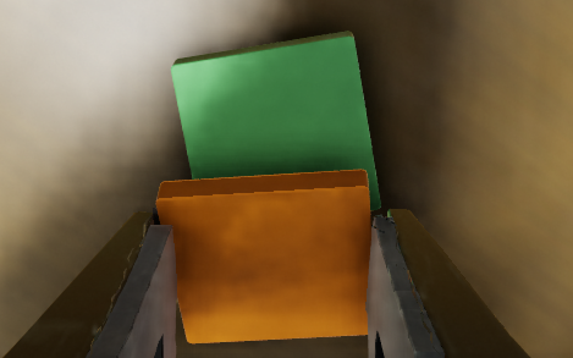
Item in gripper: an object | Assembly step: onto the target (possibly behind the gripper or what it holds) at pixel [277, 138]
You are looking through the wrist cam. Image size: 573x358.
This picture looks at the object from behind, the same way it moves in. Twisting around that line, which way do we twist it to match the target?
Counterclockwise.

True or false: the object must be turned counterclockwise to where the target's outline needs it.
True

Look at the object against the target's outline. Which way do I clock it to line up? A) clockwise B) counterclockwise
B

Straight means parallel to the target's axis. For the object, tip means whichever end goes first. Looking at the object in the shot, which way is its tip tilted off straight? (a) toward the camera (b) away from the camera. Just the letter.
a

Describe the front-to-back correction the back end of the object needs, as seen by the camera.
Leaning toward the camera

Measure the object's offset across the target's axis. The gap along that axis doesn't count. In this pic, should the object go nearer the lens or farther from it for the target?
Nearer

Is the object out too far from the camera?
Yes

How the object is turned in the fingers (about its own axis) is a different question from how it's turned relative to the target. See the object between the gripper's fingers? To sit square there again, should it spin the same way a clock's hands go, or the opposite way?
It should spin the same way as a clock's hands, by 6.4°.

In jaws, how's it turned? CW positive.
-6.4°
